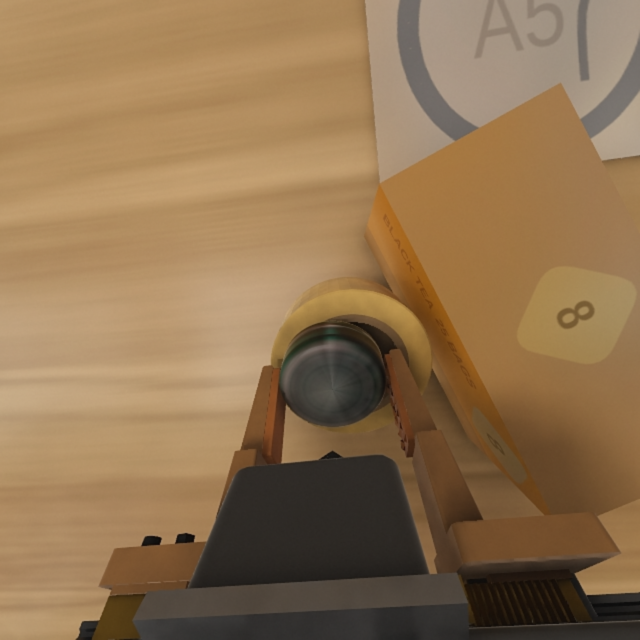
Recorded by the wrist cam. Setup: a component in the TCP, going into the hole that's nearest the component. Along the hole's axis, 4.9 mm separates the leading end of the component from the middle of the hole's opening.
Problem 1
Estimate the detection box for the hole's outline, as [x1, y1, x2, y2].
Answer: [301, 322, 401, 410]
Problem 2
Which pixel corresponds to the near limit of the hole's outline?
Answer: (346, 322)
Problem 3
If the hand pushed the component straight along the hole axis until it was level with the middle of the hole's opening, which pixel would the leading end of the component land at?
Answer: (332, 359)
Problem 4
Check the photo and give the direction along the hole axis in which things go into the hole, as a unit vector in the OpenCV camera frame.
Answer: [0.02, -0.33, 0.94]
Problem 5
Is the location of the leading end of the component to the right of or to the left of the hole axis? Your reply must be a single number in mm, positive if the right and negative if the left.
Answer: -8
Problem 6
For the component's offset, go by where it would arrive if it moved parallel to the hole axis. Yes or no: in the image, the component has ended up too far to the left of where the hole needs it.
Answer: Yes
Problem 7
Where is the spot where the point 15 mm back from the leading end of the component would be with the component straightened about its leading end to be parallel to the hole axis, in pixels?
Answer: (333, 384)
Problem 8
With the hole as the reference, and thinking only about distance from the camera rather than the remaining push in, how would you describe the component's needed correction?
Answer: Further from the camera
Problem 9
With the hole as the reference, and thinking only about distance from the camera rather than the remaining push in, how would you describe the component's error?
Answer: Closer to the camera than the target
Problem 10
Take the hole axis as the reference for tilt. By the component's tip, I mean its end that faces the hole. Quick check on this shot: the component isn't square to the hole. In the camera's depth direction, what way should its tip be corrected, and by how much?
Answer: Away from the camera, 4.1°
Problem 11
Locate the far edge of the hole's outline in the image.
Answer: (355, 410)
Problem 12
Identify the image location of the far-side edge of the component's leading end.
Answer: (337, 404)
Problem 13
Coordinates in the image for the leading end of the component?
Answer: (332, 365)
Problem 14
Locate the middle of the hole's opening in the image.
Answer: (351, 368)
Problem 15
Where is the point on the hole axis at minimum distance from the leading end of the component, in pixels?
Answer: (352, 374)
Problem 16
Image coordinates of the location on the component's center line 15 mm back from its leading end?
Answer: (333, 387)
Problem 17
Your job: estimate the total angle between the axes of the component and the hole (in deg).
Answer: 4.2 degrees
